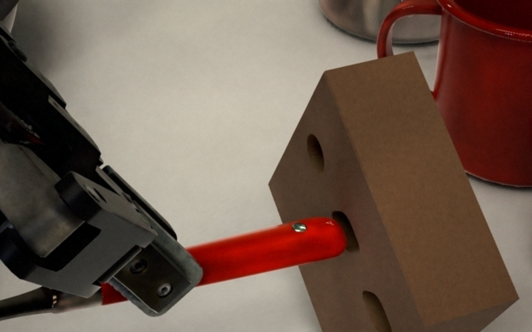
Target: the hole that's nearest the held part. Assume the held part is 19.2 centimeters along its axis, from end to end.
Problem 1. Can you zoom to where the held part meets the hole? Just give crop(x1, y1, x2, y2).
crop(150, 82, 400, 332)
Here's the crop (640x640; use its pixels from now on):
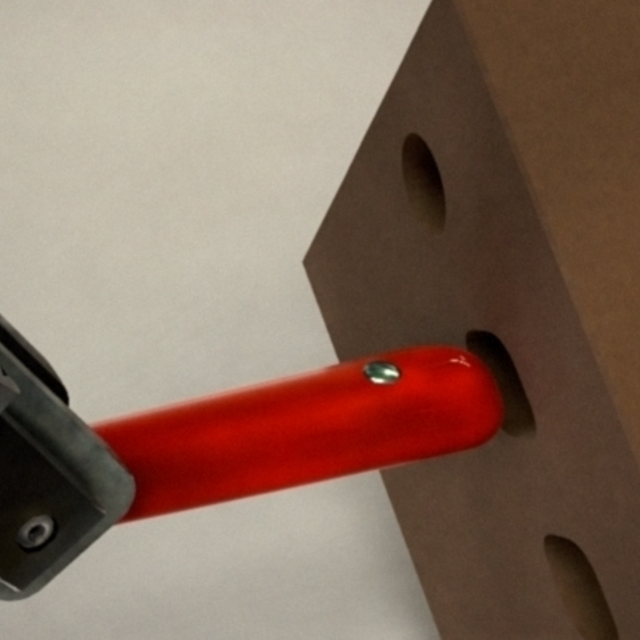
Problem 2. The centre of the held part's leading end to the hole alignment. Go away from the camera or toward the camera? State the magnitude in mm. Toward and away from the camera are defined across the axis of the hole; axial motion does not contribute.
0.3 mm away
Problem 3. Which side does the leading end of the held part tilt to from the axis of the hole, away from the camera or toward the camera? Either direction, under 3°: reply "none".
Away
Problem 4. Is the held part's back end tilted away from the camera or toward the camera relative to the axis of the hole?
Toward
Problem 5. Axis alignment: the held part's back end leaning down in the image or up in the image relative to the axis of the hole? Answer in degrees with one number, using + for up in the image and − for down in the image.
1
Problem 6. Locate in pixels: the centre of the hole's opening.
(500, 384)
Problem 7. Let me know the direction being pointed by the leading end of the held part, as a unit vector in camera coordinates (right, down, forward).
[0.88, -0.19, 0.44]
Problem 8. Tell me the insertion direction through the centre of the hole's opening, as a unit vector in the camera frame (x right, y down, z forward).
[0.93, -0.23, 0.30]
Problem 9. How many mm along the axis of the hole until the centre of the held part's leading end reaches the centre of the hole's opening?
1.4 mm
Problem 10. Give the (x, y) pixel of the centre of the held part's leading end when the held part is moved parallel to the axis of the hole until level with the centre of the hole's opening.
(501, 383)
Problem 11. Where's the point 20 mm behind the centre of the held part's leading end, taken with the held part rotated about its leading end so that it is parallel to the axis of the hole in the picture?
(347, 424)
